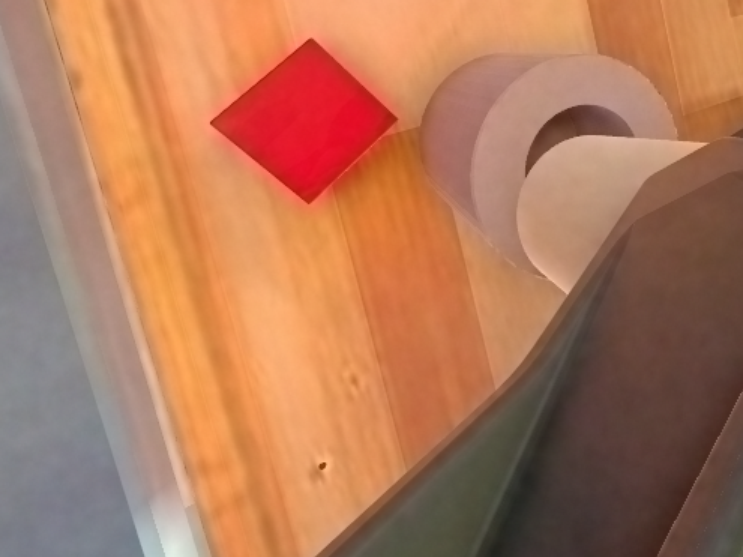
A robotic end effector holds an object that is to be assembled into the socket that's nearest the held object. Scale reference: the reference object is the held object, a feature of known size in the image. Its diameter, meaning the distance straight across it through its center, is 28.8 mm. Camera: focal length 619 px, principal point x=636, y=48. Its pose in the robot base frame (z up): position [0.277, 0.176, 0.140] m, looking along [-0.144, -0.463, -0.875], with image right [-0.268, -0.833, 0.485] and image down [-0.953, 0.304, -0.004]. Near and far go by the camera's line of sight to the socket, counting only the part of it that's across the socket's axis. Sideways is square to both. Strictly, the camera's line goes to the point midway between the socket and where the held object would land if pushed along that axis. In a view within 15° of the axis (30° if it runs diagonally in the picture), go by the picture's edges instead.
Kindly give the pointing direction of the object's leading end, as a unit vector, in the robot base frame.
[-0.12, -0.05, -0.99]

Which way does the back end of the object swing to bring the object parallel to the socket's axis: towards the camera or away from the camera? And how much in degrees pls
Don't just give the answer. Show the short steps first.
If it were straight, the object would be seen about 28° from end-on
It's seen about 21° from end-on
Its back end leans 28 - 21 = 7° towards the camera, so its leading end points away from the camera
So: Away, 7 degrees

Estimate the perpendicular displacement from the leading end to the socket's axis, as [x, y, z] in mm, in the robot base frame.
[0.6, -10.2, 0.0]

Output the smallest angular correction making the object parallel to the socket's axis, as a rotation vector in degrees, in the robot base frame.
[3, -7, 0]

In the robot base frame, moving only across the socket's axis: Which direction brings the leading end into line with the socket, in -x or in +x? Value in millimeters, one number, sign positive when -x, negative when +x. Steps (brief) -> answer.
Move down in the image ≈ -7.7 mm, along [-0.70, 0.71, 0.00]
Move away from the camera ≈ 6.8 mm, along [-0.71, -0.70, 0.00]
x: -7.7 × -0.7 + 6.8 × -0.71 = 0.6 mm
So: -0.6

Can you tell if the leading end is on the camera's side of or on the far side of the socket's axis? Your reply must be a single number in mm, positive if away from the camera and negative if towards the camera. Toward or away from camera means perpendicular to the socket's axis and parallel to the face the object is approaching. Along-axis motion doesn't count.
-6.8

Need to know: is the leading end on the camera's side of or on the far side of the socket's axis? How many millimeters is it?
Camera's side, 6.8 mm

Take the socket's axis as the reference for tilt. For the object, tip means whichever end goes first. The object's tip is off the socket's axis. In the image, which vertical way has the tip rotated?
Down
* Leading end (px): x=588, y=209
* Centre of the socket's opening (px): x=585, y=167
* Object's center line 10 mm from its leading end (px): x=606, y=216
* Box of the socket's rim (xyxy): [524, 104, 639, 230]
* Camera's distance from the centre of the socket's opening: 14.9 cm
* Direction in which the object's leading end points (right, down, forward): [-0.41, 0.10, 0.91]
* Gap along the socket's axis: 22.6 mm
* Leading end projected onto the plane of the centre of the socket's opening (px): x=546, y=187
